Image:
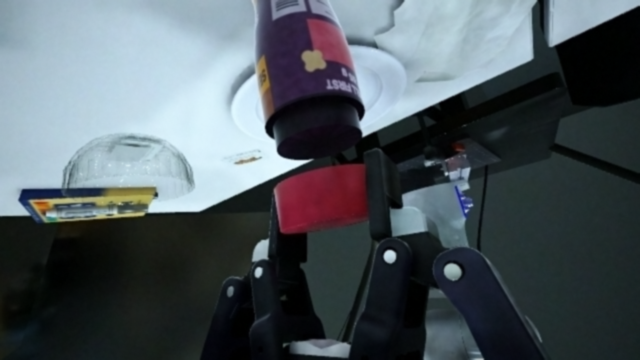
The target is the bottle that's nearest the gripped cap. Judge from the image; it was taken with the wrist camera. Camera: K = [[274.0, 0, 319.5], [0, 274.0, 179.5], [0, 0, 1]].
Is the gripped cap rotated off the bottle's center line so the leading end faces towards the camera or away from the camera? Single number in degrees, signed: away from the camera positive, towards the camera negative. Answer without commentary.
0.3
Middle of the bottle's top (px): (319, 144)
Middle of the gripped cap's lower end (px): (326, 181)
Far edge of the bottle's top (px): (322, 157)
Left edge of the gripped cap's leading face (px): (275, 191)
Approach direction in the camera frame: [-0.19, -0.95, 0.24]
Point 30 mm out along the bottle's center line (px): (332, 204)
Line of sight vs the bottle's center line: 69.2°
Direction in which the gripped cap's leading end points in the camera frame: [-0.18, -0.95, 0.24]
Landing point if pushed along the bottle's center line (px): (319, 145)
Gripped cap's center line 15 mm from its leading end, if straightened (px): (333, 213)
